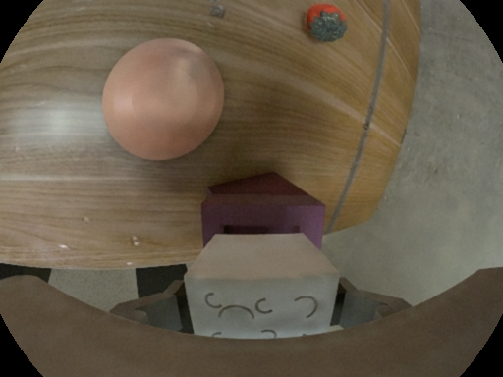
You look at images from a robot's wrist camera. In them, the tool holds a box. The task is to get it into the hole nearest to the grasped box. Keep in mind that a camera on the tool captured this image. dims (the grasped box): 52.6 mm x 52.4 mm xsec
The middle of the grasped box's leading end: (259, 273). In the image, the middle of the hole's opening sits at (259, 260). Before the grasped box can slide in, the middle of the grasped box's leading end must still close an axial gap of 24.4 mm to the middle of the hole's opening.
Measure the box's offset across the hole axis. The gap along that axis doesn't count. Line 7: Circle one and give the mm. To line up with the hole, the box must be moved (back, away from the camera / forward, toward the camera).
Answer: Back, away from the camera, 4.2 mm
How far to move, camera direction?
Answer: 4.2 mm away from the camera.
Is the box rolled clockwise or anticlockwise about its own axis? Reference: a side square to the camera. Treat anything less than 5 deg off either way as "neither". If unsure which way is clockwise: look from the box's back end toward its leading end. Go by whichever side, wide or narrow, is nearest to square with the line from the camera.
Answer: neither
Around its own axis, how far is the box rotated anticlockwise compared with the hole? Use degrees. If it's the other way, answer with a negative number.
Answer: 1
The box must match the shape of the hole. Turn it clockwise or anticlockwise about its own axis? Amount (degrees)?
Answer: clockwise, 1 deg
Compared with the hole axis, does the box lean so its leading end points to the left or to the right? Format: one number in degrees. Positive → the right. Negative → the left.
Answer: 0
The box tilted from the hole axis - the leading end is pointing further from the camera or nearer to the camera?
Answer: further
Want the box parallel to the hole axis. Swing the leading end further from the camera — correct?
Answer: no
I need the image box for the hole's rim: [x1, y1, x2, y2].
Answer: [220, 224, 299, 289]
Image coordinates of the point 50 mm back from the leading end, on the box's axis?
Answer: (261, 329)
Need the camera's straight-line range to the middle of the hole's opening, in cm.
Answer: 14.5 cm
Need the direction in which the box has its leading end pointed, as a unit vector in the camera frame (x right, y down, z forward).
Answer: [0.02, -0.04, 1.00]
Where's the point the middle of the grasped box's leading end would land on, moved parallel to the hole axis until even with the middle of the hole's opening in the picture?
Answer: (258, 255)
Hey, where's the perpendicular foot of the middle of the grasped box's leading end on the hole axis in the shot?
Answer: (260, 279)
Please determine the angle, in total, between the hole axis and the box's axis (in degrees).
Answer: 6 deg
